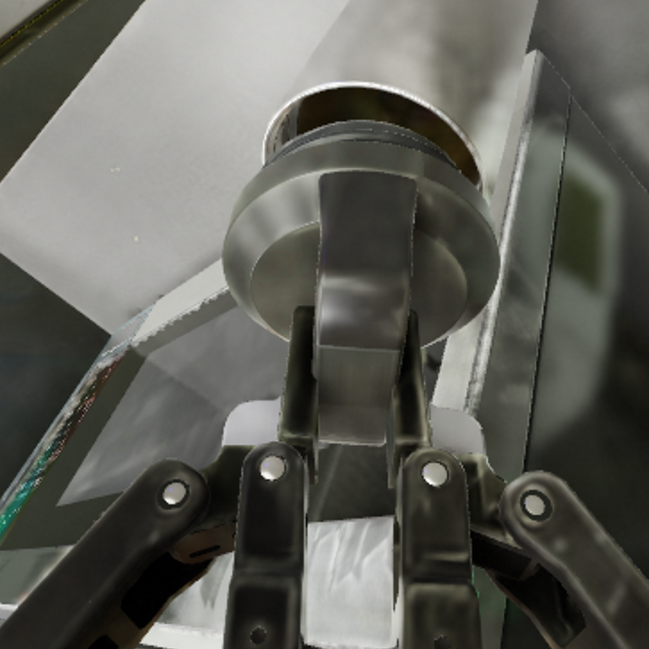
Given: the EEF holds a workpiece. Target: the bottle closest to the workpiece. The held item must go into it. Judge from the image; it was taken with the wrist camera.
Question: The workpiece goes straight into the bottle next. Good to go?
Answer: No. Tilt the workpiece's rear end 13.9° to the left and 4.4° further from the camera, pivoting on its leading end. Then guide it straight in.
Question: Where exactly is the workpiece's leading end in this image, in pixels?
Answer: (361, 204)
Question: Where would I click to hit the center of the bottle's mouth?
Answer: (369, 186)
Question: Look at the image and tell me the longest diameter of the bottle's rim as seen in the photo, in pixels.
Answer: 224
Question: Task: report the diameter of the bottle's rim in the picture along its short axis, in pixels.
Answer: 168
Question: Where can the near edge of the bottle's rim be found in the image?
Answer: (408, 97)
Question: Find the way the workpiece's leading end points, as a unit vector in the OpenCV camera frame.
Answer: [0.06, -0.74, 0.67]
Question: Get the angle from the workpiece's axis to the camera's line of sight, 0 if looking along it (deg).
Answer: 41.7
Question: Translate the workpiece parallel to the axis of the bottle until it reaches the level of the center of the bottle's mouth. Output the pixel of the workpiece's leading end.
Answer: (370, 184)
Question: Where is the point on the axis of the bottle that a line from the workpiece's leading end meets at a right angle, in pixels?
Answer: (360, 206)
